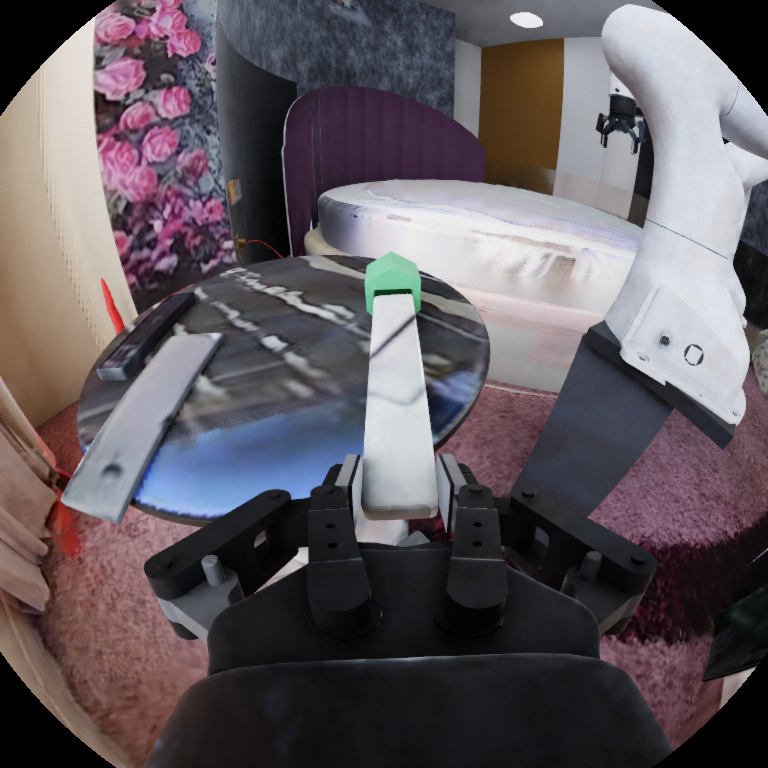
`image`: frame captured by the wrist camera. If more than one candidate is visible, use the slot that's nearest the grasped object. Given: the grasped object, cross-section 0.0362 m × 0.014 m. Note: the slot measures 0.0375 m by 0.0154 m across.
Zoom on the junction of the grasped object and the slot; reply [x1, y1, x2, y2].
[320, 260, 460, 400]
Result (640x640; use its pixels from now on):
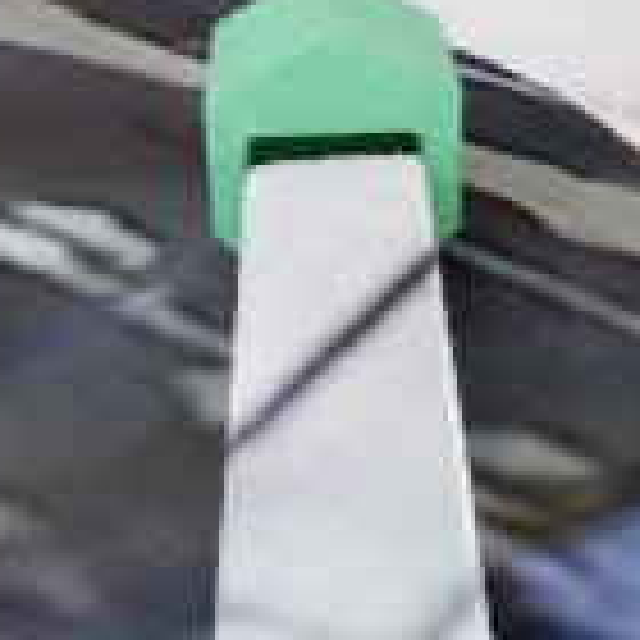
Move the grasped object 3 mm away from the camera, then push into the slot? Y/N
No. That move goes the wrong way. Turn the grasped object 2° clockwise, as seen from its tail end. Move the grasped object 3 mm towards the camera. Then push it straight in.
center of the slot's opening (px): [335, 167]
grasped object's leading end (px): [336, 184]
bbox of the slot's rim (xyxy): [244, 131, 425, 202]
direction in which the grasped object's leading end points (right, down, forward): [0.01, -0.66, 0.75]
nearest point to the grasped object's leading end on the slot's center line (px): [335, 172]
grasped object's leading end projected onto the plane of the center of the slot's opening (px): [335, 178]
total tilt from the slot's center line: 2°
